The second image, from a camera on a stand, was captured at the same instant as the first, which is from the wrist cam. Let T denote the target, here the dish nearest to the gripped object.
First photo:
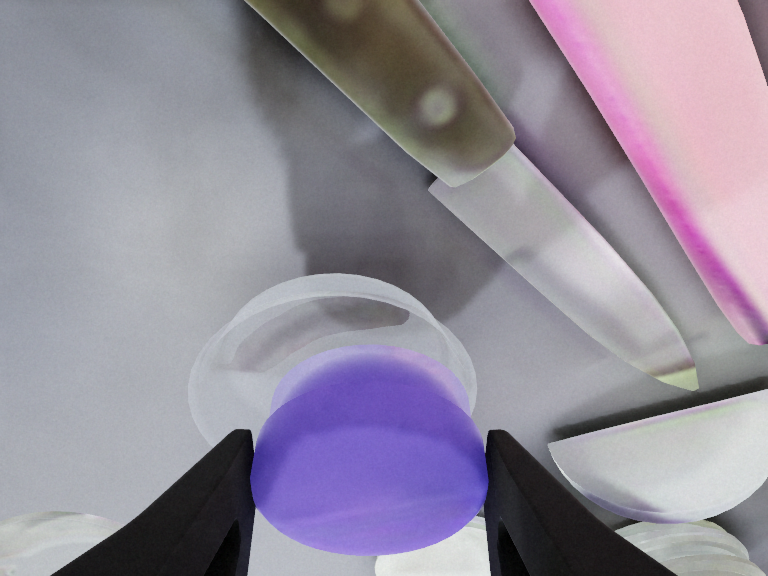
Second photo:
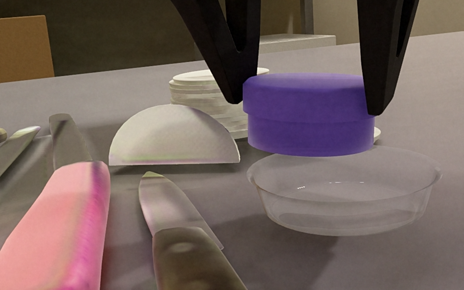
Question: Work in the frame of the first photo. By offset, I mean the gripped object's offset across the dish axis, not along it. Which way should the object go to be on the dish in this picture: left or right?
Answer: left

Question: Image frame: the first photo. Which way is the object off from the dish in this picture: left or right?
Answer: right

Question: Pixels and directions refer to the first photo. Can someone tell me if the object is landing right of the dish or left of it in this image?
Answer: It's landing right of it.

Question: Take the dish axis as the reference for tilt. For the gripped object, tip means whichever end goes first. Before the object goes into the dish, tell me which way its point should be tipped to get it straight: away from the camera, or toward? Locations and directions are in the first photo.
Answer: Away

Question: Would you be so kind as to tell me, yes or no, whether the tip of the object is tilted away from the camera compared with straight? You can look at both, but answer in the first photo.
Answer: No

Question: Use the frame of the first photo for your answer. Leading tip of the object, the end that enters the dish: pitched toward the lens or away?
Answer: Toward the lens

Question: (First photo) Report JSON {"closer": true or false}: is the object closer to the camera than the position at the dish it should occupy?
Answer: {"closer": true}

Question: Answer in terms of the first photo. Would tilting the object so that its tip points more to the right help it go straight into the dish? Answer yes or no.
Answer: no

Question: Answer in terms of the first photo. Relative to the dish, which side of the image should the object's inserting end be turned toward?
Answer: Left
